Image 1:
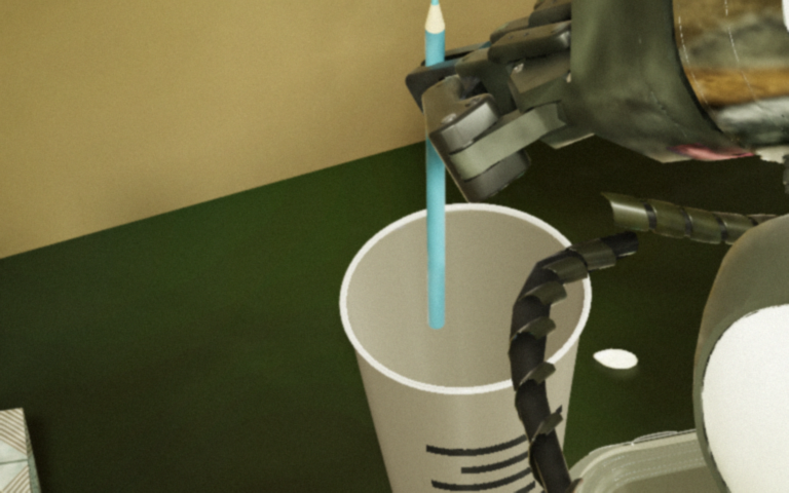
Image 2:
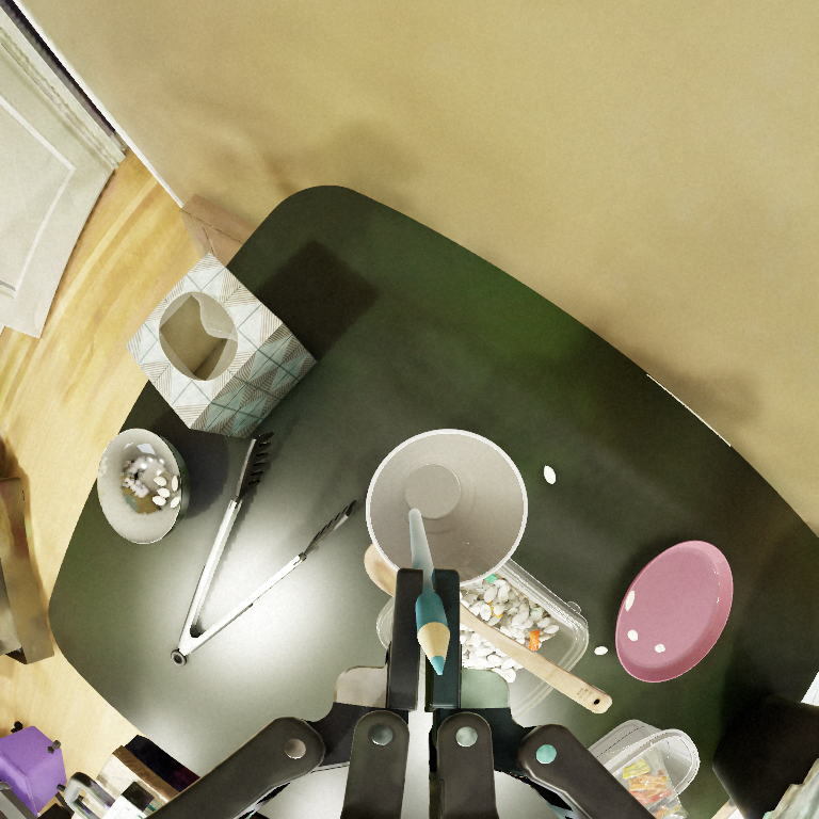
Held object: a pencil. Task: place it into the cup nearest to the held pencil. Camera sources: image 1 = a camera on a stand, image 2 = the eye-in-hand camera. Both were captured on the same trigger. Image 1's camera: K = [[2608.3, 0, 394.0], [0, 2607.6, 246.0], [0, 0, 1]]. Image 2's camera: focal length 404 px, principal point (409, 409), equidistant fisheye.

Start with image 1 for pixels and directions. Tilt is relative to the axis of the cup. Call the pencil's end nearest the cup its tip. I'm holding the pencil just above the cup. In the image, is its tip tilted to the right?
No

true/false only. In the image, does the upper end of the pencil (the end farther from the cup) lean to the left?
false

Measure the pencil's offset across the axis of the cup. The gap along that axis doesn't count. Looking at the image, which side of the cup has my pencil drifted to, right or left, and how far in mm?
Left, 12 mm

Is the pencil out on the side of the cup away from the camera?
No

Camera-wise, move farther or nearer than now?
Farther

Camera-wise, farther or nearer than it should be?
Nearer
